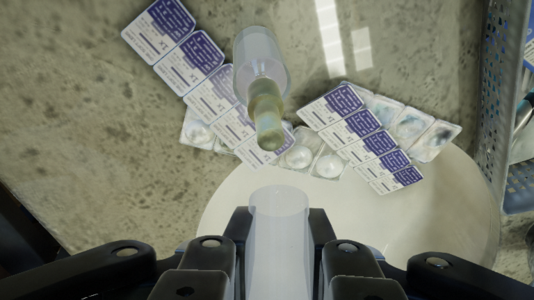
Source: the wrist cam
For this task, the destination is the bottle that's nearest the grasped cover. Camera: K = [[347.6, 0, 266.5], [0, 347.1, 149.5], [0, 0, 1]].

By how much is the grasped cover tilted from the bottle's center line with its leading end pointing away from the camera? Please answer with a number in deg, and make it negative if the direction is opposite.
-14.5

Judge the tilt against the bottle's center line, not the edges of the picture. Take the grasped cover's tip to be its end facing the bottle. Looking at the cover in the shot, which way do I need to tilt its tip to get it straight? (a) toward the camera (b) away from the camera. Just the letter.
b

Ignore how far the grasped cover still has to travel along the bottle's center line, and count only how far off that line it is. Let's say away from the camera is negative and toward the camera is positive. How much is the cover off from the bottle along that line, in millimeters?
-5.0 mm

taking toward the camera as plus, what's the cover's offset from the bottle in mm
-5.0 mm

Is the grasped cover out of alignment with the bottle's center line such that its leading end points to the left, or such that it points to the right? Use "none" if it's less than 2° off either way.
right

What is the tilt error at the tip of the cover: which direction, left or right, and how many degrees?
Right, 7.4°

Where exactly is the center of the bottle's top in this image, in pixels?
(271, 141)

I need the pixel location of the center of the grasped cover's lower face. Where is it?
(278, 201)

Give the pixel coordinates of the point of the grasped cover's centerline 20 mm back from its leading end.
(278, 254)

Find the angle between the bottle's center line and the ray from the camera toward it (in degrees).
32.4

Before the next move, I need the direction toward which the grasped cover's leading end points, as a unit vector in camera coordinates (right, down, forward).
[0.03, -0.75, 0.66]

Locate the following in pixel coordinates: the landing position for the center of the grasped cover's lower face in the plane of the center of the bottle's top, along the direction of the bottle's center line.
(271, 150)

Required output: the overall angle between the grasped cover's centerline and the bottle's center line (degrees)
16.2
